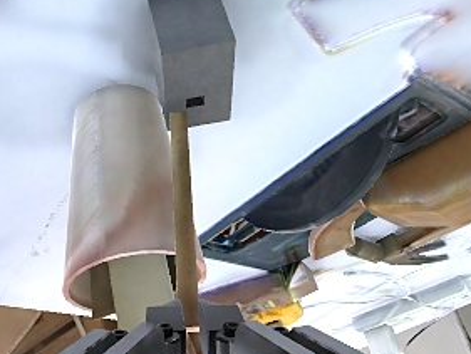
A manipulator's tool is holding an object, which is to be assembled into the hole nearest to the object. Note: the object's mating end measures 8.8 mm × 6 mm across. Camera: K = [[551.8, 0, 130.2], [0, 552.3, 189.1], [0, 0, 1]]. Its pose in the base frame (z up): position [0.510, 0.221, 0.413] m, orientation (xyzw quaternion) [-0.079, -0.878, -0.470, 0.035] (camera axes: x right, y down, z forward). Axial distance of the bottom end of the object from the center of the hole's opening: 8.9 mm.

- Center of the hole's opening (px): [195, 101]
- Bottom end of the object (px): [178, 115]
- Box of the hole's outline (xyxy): [185, 95, 204, 108]
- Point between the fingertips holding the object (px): [188, 301]
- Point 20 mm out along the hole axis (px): [203, 131]
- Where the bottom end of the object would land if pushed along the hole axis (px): [175, 102]
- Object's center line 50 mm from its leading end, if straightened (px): [198, 197]
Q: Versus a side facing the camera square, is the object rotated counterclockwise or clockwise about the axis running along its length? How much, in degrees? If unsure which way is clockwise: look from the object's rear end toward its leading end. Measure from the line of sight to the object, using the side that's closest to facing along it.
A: Can't tell exactly from this view: probably between 32.0 degrees clockwise and 3.0 degrees counterclockwise. I'd look again from closer, or from another side.
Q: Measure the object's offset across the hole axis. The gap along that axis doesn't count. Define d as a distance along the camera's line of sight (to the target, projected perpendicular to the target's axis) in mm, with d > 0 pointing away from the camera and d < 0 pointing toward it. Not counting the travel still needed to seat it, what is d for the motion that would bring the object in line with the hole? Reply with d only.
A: 4
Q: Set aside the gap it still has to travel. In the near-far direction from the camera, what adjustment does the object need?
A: Move it farther from the camera.
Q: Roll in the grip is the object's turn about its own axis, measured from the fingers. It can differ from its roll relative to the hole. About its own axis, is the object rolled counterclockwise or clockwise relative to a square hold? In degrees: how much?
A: Hard to tell from this view: somewhere between 9.0 degrees clockwise and 26.0 degrees counterclockwise. I'd look again from closer, or from another side.
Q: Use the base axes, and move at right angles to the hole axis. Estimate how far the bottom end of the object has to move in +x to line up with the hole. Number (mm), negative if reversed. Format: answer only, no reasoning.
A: -11
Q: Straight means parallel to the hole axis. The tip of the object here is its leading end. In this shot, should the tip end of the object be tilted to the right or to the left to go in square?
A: It should be tilted to the left.
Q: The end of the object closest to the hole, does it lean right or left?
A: It leans right.
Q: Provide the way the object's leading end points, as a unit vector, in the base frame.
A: [-0.14, 0.00, -0.99]
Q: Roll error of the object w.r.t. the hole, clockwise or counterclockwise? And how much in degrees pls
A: Unclear from this view: probably between 23.0 degrees clockwise and 12.0 degrees counterclockwise. A closer look or another angle would help.
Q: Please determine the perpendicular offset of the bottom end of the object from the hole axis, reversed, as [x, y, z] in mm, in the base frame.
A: [-10.7, 2.1, 0.0]
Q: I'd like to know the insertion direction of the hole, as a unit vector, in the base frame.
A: [0.00, 0.00, -1.00]
